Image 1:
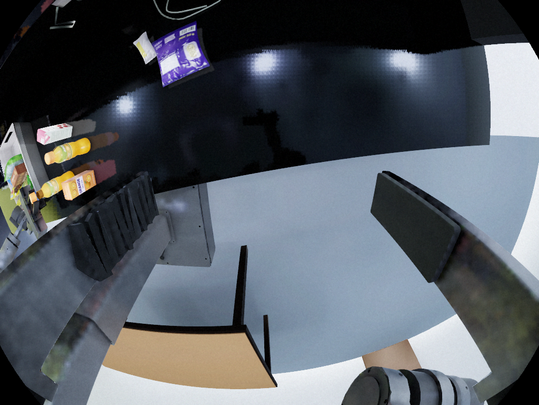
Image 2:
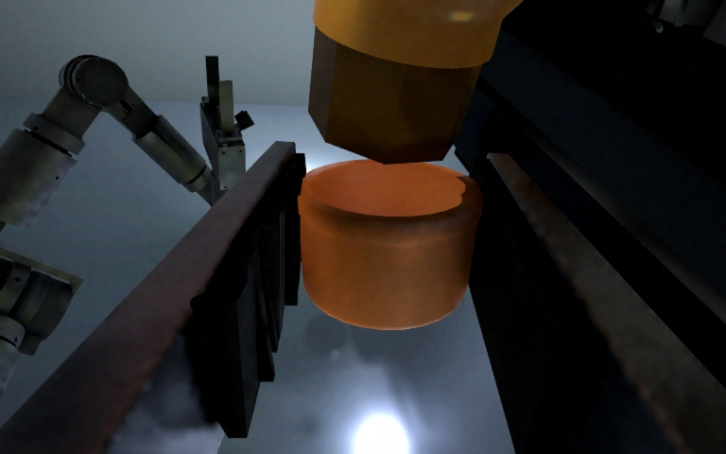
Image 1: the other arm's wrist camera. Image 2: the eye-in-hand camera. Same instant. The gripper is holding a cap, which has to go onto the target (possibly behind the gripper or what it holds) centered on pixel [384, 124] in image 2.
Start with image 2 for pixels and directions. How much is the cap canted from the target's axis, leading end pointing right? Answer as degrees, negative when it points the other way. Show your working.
Leading end at (388, 185)
10 mm back along its center line: (386, 238)
If it were straight, that would be at (377, 229)
The difference has a component of 10.1 px right
At about 5.57 px/mm, that's 10.1 / 5.57 = 1.8 mm
Its tail end leans asin(1.8 / 10) = 10° that way, so its leading end points left
Answer: -10

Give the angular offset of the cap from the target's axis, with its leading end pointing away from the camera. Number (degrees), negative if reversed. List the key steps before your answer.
Leading end at (388, 185)
10 mm back along its center line: (386, 238)
If it were straight, that would be at (377, 229)
The difference has a component of 8.9 px towards the camera
At about 3.62 px/mm, that's 8.9 / 3.62 = 2.5 mm
Its tail end leans asin(2.5 / 10) = 14° that way, so its leading end points away from the camera
Answer: 14

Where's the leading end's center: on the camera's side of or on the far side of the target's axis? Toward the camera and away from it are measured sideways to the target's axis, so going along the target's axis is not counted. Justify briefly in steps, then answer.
Image 2: leading end at (388, 185), target at (384, 124)
Image 1: leading end at (35, 196), target at (38, 195)
Let g be the gap along the axis, d the offset away from image 2's camera, and s the offset to the right in image 2
s ≈ 3.0 mm
In image 2 it looks 9.5 mm out along the axis: 0.89 g - 0.45 d + 0.01 s = 9.5
In image 1 it looks 0.1 mm across the axis (down is positive): -0.4 d - 0.91 s = 0.1
Solving: g = 7.1 mm, d = -7.1 mm
Answer: camera's side

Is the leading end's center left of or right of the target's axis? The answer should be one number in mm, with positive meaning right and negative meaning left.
3.0
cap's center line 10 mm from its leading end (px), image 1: (32, 198)
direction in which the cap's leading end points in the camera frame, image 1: [0.26, -0.38, 0.89]
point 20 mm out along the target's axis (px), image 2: (364, 214)
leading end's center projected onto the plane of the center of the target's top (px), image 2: (397, 148)
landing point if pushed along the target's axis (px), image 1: (37, 195)
